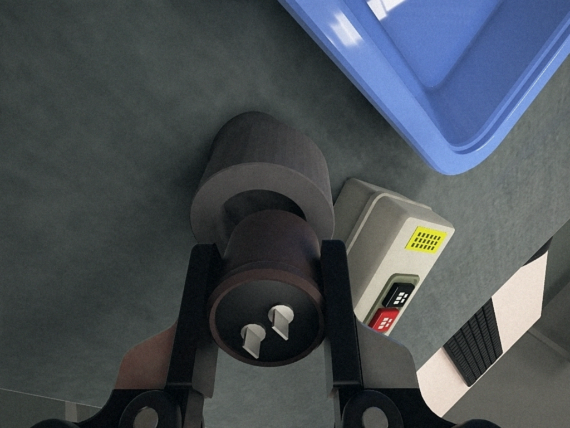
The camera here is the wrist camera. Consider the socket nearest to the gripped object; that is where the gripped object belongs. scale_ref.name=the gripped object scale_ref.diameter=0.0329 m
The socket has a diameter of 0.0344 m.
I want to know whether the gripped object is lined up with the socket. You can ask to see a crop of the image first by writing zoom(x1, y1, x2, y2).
zoom(120, 78, 470, 428)
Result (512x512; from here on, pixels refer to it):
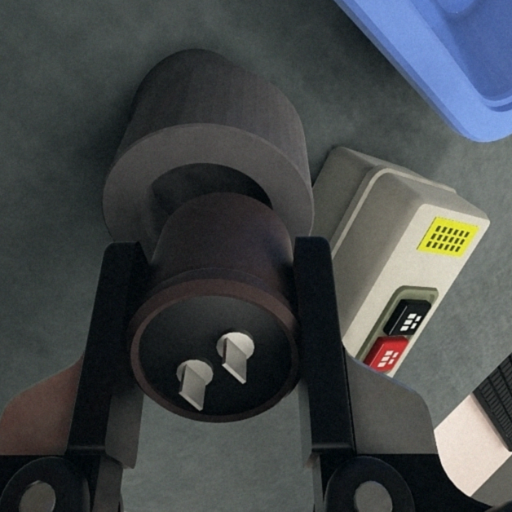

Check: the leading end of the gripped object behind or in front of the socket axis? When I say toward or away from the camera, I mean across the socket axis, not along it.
Behind

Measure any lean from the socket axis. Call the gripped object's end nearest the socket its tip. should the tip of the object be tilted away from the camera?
no

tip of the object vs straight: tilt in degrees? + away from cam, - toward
+13°
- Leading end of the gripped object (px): x=225, y=249
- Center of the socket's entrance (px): x=207, y=218
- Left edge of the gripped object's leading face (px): x=159, y=242
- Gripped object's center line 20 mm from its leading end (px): x=220, y=297
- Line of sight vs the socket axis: 40°
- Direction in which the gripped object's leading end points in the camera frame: [0.02, -0.41, 0.91]
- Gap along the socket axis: 7 mm
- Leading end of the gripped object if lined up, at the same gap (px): x=204, y=238
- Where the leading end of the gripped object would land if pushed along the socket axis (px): x=227, y=230
